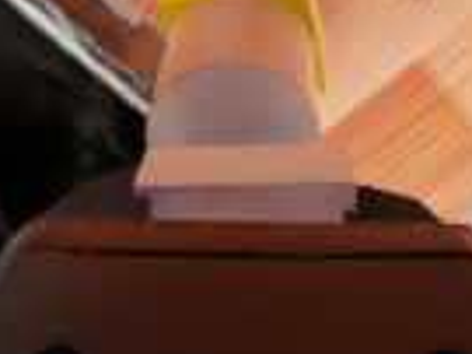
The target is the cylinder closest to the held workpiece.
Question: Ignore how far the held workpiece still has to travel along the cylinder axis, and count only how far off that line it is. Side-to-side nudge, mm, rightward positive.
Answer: -3.5 mm
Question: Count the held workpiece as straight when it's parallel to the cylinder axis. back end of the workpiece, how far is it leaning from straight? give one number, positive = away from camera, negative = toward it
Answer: -13°
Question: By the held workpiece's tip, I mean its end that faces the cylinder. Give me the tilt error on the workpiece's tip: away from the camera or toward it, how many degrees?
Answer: Away from the camera, 13°
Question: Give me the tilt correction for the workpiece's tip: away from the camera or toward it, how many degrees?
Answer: Toward the camera, 13°
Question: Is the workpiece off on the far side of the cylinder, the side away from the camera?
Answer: Yes
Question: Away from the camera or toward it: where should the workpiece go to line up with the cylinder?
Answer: Toward it
